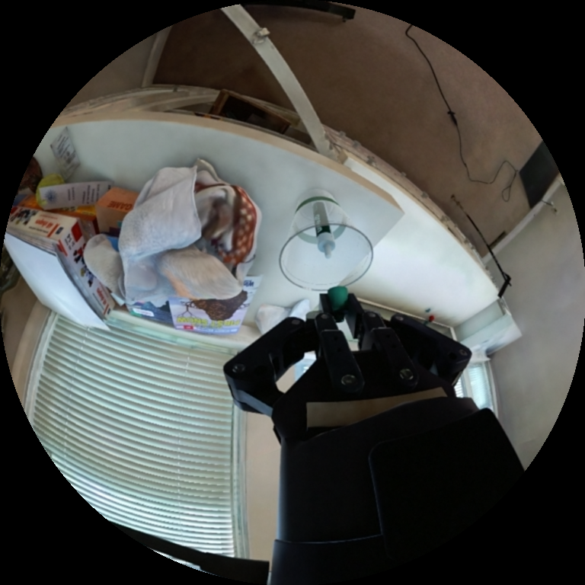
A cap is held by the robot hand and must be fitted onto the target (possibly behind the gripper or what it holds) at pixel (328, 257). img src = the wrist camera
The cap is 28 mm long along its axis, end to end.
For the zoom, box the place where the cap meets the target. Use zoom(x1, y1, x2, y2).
zoom(280, 230, 390, 340)
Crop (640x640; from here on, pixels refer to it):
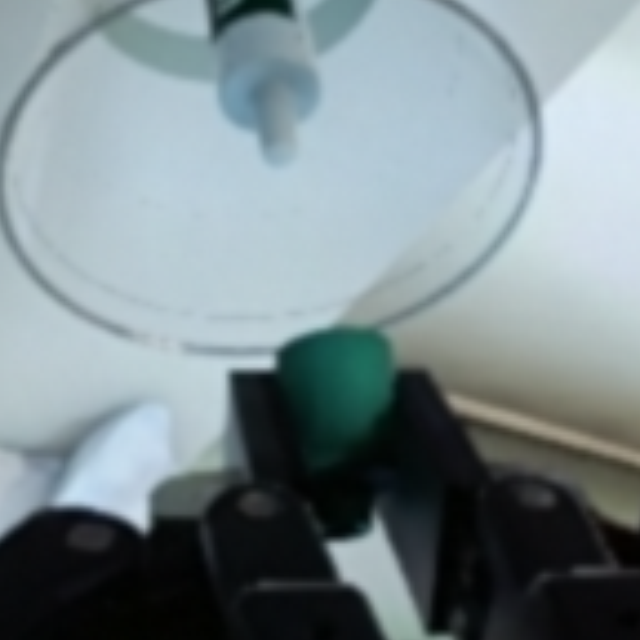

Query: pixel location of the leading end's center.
(332, 348)

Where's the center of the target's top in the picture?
(281, 161)

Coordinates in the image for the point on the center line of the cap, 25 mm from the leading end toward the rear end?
(337, 516)

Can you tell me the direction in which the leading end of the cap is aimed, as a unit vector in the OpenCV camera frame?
[0.05, -0.92, 0.39]

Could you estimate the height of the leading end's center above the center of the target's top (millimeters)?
36 mm

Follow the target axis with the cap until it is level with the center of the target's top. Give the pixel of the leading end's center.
(300, 172)

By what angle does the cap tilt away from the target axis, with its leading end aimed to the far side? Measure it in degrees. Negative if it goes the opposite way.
-12

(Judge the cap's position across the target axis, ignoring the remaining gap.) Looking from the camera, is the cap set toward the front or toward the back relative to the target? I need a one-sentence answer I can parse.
It is set toward the back.

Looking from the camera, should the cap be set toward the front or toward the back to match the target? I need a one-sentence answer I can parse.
It should be set toward the front.

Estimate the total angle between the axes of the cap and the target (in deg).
14 degrees

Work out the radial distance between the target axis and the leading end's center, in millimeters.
4 mm
